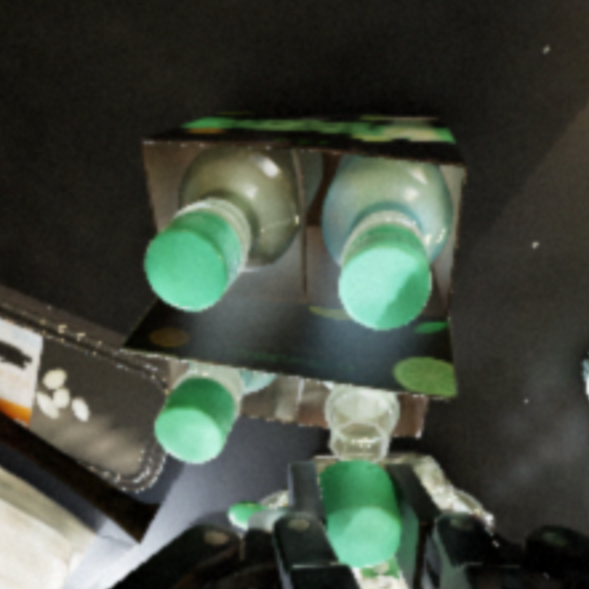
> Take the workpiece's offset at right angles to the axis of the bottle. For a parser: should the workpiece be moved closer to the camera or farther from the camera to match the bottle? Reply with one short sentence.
It should be moved closer to the camera.
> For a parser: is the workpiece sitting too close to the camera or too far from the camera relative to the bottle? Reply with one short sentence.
It is too far from the camera.
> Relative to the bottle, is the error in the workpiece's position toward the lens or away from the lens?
Away from the lens
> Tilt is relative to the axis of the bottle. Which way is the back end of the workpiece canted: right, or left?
It's canted right.
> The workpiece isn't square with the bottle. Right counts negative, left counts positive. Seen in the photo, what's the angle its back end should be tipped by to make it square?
10°
